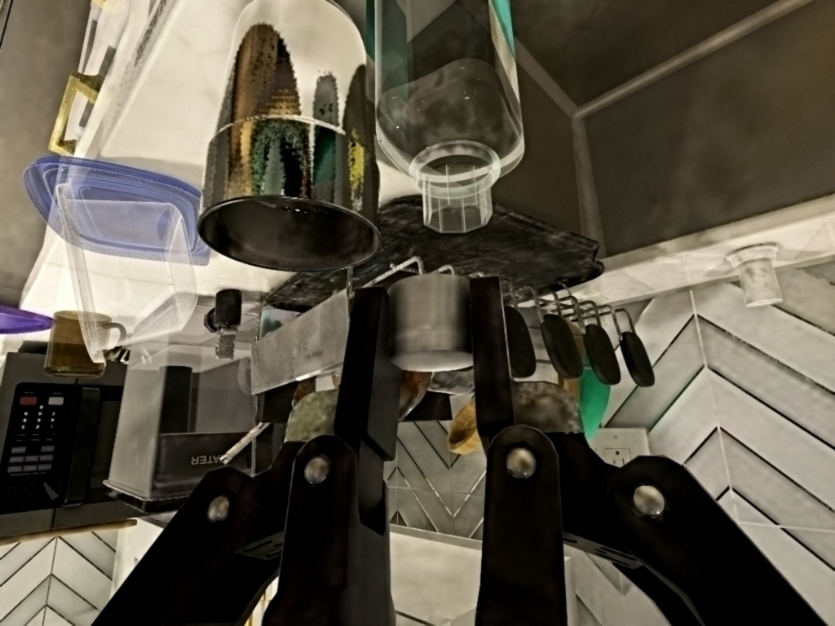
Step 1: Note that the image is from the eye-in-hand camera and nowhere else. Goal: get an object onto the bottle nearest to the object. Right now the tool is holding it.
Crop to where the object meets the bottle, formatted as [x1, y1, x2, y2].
[340, 160, 570, 390]
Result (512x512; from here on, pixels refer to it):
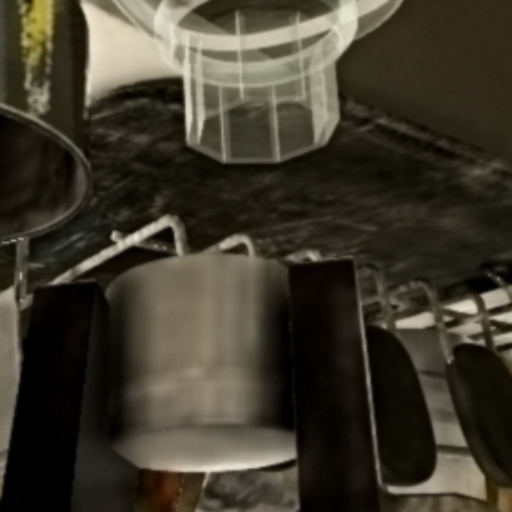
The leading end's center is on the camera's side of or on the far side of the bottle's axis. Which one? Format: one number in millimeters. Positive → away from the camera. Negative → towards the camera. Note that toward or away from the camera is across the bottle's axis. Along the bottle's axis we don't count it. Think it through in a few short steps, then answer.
Leading end at [204, 293], bottle at [261, 132]
Gap along the axis ≈ 18.0 mm
Pushed straight on, it lands at [198, 152]
Its miss has a component of 15.5 px away from the camera
Scale that way ≈ 3.77 px/mm
Offset = 15.5 / 3.77 = 4.1 mm
Final answer: 4.1
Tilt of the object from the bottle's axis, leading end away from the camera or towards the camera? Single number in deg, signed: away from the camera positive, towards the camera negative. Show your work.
If it were straight, the object would be seen about 73° from end-on
It's seen about 68° from end-on
Its rear end leans 73 - 68 = 5° towards the camera, so its leading end points away from the camera
Final answer: 5
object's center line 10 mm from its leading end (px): [207, 374]
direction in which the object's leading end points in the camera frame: [-0.03, -0.94, 0.34]
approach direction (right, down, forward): [-0.03, -0.97, 0.25]
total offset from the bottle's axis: 8.7 mm
